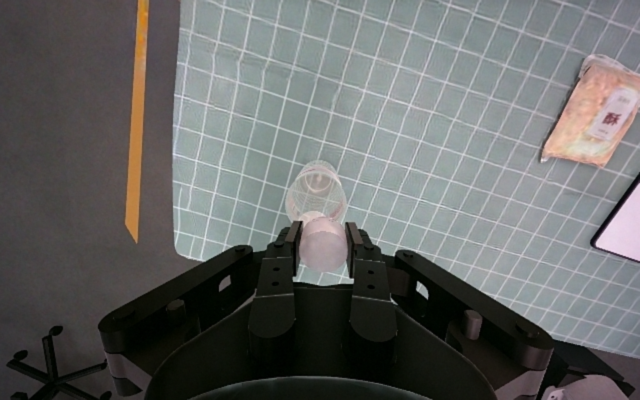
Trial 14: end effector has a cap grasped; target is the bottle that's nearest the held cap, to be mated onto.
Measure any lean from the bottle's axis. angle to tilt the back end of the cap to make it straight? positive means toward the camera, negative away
+4°

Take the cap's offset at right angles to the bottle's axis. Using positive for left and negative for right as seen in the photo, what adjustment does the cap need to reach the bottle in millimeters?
+8.0 mm
